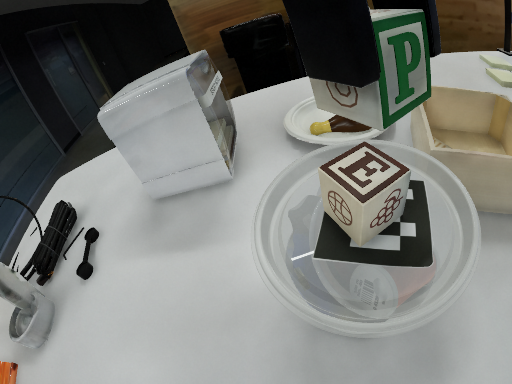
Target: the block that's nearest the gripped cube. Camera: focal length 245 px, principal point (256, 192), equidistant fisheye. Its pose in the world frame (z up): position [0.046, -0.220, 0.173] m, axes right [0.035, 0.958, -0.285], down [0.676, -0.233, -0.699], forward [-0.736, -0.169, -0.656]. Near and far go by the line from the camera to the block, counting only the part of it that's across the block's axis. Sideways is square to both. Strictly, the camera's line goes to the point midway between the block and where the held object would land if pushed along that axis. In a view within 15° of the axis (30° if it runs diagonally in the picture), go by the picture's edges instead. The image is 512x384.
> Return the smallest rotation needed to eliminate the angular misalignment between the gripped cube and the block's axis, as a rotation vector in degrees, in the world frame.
[-3, 3, 0]
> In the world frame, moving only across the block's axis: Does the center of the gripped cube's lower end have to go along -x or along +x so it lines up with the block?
-x
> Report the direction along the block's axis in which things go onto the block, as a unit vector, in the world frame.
[0.00, 0.00, -1.00]
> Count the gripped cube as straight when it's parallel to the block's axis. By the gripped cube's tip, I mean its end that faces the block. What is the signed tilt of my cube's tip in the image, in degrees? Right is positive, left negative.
4°
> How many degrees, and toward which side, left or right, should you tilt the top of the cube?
4 degrees, right
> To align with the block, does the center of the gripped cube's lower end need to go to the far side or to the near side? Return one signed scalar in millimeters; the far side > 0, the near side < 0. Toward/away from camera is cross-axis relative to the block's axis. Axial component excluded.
2.2
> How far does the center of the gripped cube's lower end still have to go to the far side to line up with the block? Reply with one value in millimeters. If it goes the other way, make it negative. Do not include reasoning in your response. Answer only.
2.2
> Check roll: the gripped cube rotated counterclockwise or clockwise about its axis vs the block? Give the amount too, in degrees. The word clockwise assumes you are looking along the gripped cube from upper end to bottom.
Counterclockwise, 3°
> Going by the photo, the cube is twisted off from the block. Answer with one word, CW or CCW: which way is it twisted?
CCW
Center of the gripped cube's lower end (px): (374, 101)
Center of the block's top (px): (364, 167)
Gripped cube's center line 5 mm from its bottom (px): (373, 88)
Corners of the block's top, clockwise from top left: (316, 166), (364, 139), (412, 169), (362, 205)
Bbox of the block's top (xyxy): [316, 139, 412, 205]
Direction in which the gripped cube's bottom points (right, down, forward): [0.34, 0.71, 0.61]
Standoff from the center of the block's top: 31.2 mm
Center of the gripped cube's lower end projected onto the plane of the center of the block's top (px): (374, 171)
